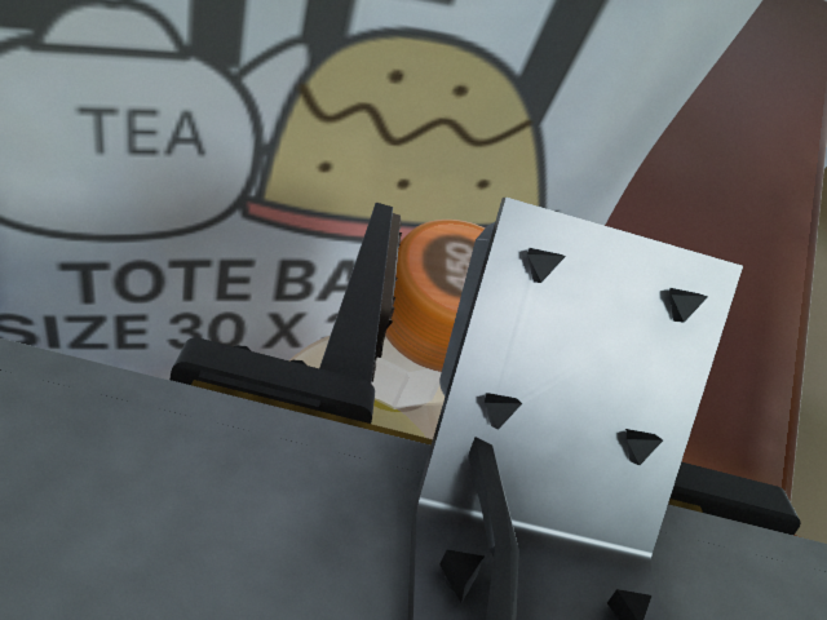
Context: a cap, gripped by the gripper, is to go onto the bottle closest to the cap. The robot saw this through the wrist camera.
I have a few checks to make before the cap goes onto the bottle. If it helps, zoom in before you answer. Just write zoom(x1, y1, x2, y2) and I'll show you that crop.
zoom(310, 200, 590, 480)
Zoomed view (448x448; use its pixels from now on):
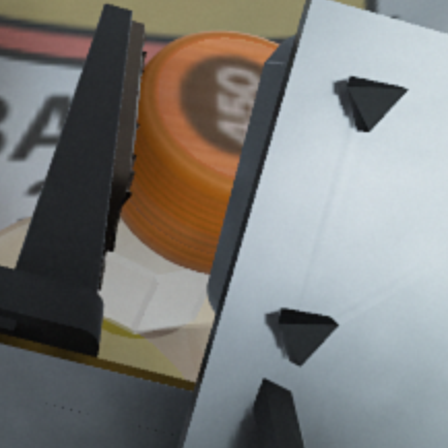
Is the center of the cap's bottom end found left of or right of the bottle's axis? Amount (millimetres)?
Right, 5.4 mm
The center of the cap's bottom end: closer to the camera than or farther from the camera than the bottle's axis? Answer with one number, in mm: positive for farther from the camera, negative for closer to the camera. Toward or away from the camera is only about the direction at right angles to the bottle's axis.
2.7
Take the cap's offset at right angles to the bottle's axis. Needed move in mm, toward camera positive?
2.7 mm
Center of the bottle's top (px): (159, 208)
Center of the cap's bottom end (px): (209, 187)
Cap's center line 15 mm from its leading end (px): (239, 124)
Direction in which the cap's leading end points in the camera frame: [-0.25, 0.59, 0.77]
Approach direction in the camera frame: [-0.25, 0.59, 0.77]
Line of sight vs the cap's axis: 40 deg
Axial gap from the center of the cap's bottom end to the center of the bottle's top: 6.2 mm
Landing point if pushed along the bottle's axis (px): (198, 210)
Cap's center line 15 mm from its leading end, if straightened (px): (239, 124)
